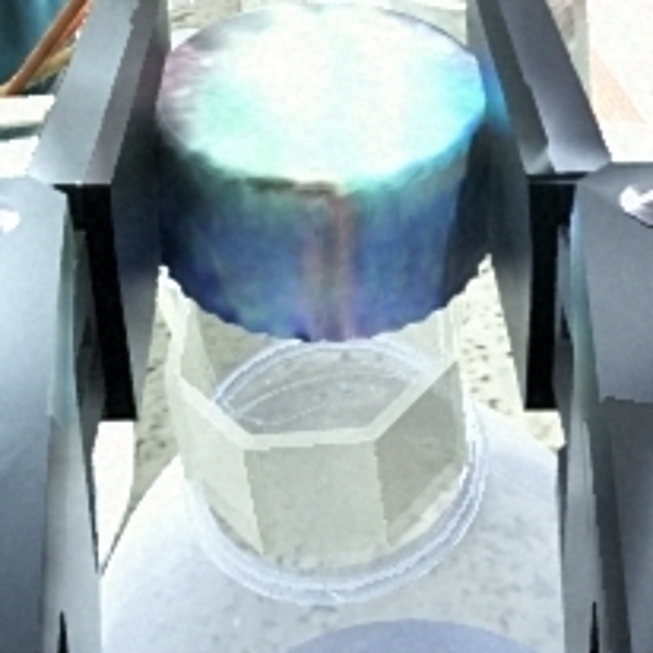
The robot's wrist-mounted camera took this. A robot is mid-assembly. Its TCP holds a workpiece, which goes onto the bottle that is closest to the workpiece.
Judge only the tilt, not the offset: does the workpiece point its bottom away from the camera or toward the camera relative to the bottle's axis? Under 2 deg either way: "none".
none

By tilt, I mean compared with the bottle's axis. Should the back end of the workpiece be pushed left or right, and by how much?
Left, 6°

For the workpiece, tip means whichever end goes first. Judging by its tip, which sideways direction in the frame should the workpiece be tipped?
Right

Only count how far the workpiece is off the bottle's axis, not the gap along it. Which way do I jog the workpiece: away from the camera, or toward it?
toward

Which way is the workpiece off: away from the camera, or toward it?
away

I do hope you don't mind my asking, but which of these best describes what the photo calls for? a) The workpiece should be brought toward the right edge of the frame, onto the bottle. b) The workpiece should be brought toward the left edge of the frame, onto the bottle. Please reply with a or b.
b

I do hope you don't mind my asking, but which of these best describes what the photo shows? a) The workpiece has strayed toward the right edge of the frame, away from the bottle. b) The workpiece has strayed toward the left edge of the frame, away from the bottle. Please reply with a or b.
a
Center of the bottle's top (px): (310, 322)
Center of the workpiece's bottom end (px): (321, 218)
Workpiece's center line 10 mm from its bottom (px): (319, 132)
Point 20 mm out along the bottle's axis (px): (281, 144)
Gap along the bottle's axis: 3 mm
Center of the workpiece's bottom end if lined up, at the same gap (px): (306, 294)
